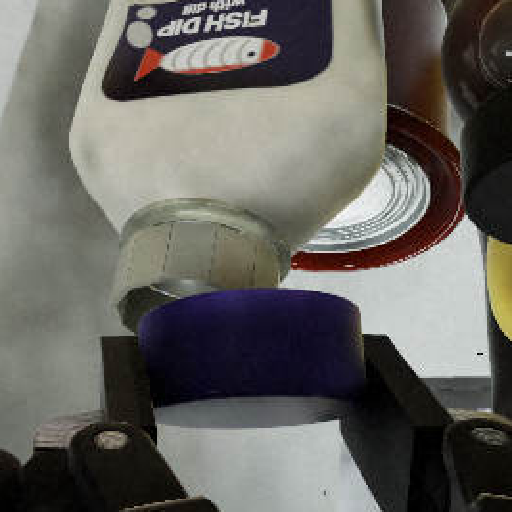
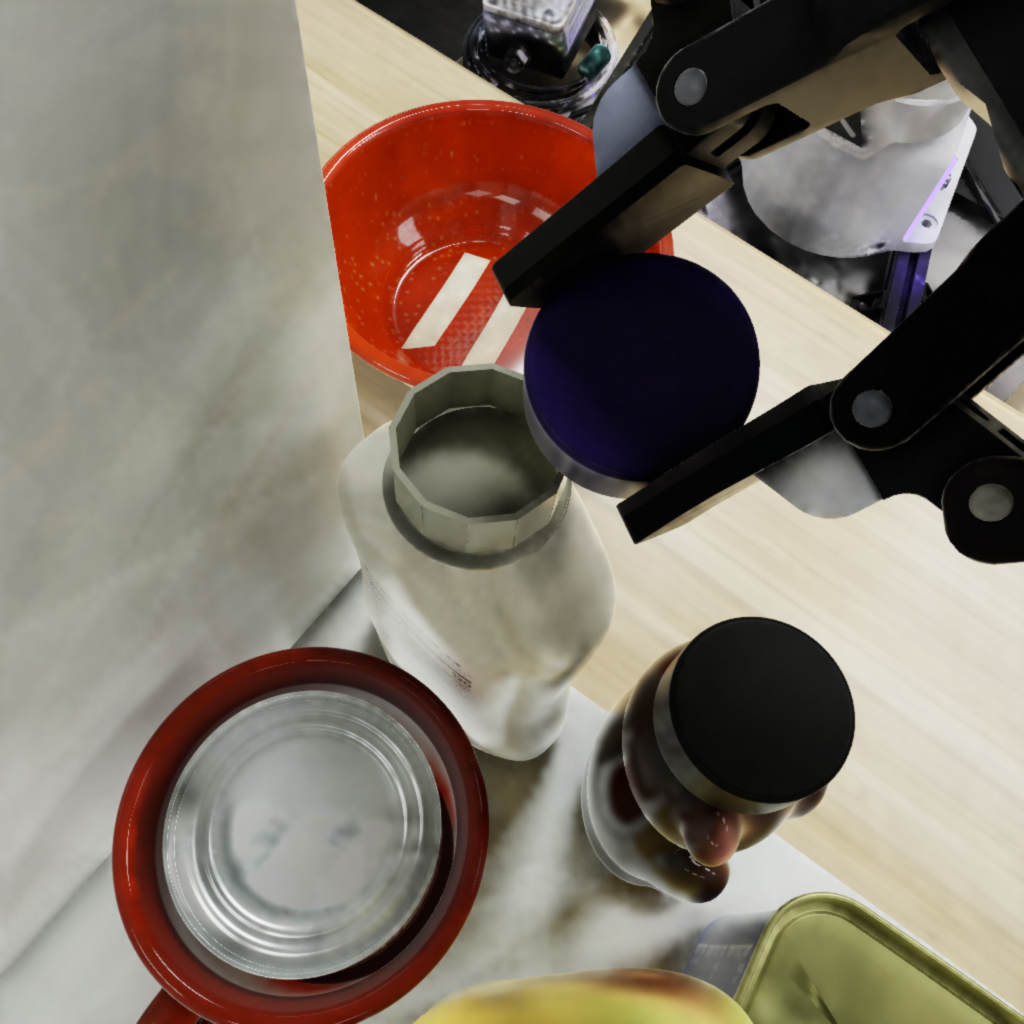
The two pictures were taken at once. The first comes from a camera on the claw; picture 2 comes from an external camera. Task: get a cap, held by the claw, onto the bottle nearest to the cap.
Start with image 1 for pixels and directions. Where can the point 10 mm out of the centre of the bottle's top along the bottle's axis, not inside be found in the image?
[185, 362]
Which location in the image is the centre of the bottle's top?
[191, 321]
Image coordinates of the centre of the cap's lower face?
[245, 318]
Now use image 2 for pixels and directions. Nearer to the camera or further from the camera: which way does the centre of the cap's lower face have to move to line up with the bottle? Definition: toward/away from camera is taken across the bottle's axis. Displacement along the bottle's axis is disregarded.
nearer
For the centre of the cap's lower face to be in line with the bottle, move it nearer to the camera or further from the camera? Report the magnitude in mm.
nearer, 10.4 mm
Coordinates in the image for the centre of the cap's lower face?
[633, 391]
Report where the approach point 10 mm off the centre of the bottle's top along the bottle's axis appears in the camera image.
[483, 413]
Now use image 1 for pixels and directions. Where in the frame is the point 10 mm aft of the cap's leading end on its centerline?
[248, 372]
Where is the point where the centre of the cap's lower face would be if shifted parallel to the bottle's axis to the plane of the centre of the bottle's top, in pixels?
[251, 265]
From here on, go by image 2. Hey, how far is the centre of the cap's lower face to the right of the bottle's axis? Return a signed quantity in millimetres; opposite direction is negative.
26.7
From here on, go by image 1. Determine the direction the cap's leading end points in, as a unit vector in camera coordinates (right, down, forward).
[-0.01, -0.95, 0.30]
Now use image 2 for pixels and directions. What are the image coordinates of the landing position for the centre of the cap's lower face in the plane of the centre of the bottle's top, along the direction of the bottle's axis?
[622, 422]
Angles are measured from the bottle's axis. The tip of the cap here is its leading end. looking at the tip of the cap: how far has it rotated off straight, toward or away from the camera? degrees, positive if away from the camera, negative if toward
+17°
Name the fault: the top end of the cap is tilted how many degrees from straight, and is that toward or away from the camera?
17 degrees toward the camera
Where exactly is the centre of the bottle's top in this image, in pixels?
[481, 440]
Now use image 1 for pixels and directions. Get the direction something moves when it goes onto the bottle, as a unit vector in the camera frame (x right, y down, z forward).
[0.19, -0.85, 0.49]
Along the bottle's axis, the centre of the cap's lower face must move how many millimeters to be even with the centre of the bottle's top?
11.5 mm
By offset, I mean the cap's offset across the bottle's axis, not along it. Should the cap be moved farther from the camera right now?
Yes
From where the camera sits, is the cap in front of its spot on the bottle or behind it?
in front
